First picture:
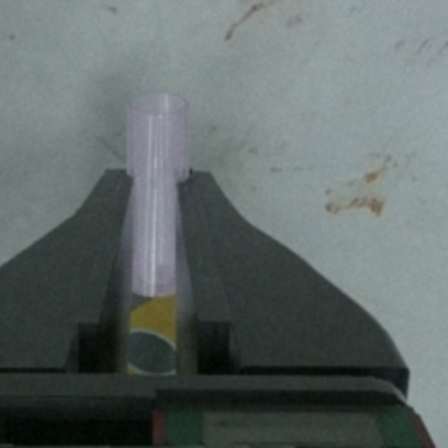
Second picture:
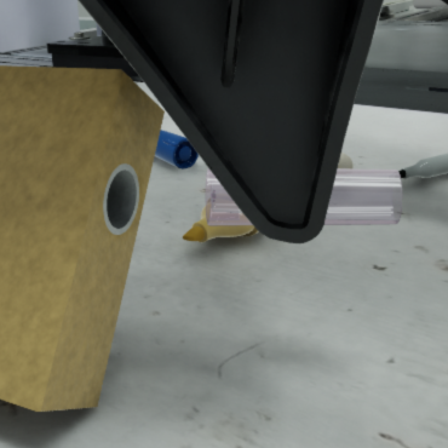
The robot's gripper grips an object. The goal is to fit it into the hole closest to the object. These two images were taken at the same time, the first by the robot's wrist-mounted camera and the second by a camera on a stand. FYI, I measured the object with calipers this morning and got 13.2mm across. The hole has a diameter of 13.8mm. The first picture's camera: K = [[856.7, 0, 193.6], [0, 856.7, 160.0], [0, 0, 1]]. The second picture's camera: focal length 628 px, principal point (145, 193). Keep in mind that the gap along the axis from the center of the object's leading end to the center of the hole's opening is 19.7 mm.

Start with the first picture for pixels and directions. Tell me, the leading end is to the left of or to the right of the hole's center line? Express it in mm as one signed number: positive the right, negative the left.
-4.2
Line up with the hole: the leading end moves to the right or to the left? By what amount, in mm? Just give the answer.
right, 4.2 mm
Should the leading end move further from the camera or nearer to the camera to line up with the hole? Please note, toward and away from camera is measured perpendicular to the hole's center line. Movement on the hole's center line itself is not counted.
further
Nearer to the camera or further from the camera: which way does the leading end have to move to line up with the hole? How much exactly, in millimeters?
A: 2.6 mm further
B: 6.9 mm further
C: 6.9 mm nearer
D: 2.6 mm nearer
A
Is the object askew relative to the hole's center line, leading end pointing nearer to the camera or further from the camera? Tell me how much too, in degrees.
further, 5°
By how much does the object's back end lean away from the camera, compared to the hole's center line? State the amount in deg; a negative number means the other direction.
-5
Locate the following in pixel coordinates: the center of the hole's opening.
(148, 352)
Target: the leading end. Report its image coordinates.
(156, 279)
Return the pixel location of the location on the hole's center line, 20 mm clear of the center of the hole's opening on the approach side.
(177, 279)
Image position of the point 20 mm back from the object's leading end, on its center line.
(157, 195)
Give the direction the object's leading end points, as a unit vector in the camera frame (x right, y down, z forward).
[-0.03, 0.90, 0.44]
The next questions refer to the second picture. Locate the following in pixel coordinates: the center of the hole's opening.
(122, 199)
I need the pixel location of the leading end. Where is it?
(208, 196)
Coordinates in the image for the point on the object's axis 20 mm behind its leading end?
(299, 196)
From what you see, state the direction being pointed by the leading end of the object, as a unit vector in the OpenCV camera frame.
[-0.98, 0.00, 0.19]
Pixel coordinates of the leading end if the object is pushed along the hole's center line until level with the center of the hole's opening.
(131, 186)
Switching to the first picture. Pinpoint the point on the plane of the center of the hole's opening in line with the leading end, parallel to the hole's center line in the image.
(128, 352)
